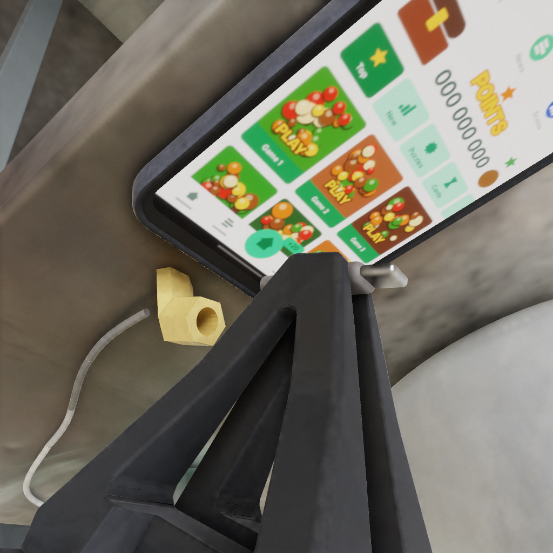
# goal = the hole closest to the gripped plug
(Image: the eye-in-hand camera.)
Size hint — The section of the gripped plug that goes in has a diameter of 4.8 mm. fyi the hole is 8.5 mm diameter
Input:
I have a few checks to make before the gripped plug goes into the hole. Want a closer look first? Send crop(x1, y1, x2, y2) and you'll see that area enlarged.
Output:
crop(150, 220, 320, 390)
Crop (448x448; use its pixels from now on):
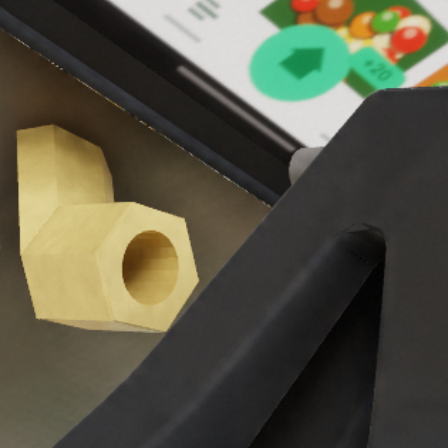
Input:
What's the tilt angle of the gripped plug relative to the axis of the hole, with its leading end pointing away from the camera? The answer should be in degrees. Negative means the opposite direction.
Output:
0
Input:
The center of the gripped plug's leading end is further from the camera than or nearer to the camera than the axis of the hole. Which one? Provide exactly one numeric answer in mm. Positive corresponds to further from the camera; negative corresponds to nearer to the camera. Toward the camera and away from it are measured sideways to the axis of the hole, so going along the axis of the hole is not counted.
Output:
-3
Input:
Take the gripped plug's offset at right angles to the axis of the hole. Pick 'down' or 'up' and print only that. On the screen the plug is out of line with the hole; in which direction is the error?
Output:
up
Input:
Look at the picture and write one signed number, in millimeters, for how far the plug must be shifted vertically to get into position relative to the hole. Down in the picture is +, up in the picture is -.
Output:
+9 mm
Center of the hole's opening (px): [150, 267]
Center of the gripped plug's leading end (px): [305, 172]
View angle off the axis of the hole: 42°
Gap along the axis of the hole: 26 mm
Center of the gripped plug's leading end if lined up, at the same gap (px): [325, 266]
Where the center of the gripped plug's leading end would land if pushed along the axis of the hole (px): [131, 185]
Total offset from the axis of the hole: 10 mm
